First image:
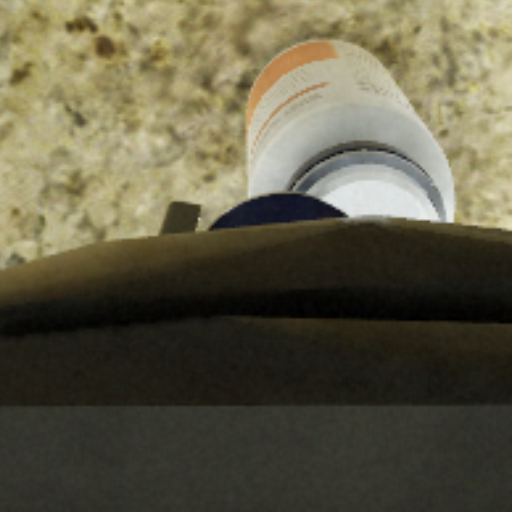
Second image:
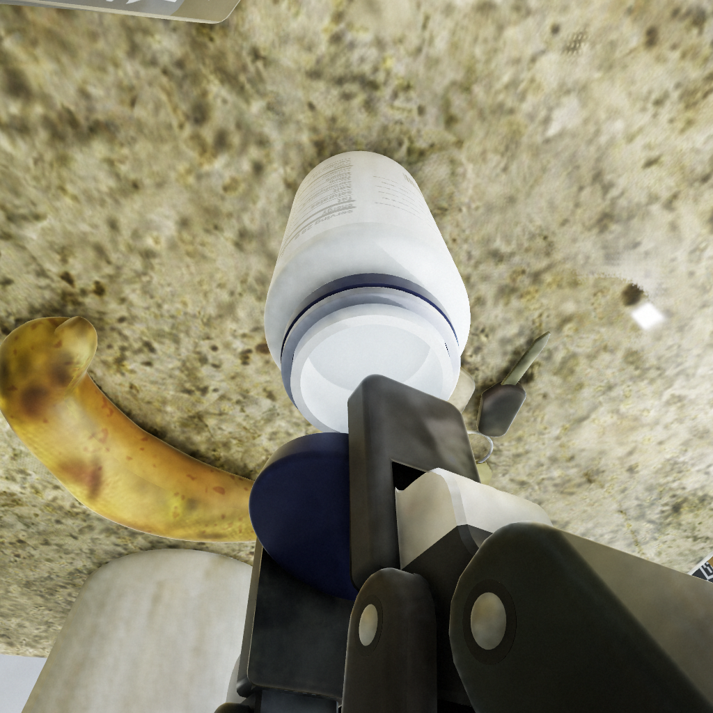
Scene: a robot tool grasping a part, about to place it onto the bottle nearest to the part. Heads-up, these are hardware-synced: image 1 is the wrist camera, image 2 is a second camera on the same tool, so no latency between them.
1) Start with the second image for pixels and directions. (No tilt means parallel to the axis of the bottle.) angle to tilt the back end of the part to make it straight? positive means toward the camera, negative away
-6°

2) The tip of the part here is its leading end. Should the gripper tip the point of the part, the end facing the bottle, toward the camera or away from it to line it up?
Toward the camera

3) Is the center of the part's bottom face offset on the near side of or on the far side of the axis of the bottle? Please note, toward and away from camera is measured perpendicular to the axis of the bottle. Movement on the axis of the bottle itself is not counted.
Far side

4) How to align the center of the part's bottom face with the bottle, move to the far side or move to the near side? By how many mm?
Near side, 18.2 mm

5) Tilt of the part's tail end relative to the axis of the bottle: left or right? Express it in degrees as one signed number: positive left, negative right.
16
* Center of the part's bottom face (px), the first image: [281, 294]
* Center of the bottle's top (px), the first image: [366, 245]
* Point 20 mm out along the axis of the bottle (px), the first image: [381, 291]
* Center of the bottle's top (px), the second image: [371, 385]
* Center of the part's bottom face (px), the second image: [351, 510]
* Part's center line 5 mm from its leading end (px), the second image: [344, 530]
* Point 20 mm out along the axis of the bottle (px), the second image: [377, 458]
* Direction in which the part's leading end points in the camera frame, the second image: [0.25, -0.47, 0.85]
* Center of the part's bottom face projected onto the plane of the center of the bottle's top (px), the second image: [350, 449]
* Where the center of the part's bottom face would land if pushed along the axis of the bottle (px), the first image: [278, 256]

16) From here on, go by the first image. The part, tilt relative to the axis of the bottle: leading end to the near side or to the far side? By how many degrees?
Far side, 16°

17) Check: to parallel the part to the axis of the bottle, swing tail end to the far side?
Yes
